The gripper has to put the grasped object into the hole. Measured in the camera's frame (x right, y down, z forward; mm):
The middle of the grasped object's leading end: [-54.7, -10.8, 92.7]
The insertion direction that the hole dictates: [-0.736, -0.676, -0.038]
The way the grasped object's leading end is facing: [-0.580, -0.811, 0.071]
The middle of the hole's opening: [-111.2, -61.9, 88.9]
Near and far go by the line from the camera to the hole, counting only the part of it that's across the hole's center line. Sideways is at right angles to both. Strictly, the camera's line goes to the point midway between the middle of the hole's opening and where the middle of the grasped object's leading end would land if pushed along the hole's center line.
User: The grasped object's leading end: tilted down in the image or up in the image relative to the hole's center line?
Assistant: up
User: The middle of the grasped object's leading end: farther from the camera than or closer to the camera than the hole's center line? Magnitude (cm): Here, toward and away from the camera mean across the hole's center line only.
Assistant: 0.07 cm farther
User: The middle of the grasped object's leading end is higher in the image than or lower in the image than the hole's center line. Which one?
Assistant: higher
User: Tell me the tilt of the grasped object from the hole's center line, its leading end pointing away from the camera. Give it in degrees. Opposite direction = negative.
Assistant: 2
